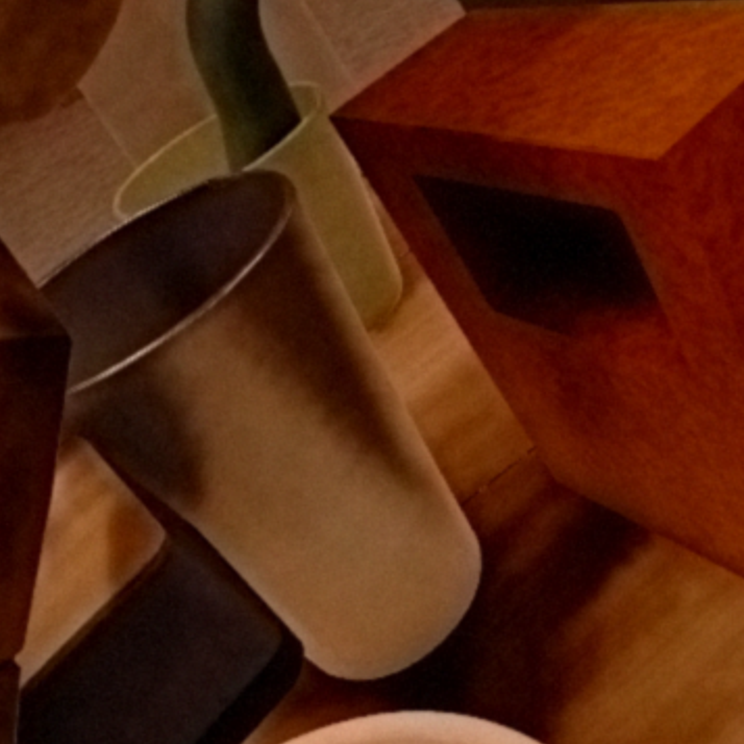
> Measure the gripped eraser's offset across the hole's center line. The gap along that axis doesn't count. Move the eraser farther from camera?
No
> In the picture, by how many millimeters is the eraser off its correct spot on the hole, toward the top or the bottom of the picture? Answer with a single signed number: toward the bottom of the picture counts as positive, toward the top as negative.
-7 mm
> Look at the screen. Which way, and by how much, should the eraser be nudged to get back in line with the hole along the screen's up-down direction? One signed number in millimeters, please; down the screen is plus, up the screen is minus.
+7 mm
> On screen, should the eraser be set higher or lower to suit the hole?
lower
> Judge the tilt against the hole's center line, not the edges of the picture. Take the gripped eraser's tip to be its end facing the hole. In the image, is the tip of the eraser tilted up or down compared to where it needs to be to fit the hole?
up
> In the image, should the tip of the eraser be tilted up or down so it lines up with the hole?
down
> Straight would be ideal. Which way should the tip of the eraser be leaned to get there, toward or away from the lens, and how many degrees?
Away from the lens, 3.2°
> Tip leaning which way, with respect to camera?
Toward the camera.
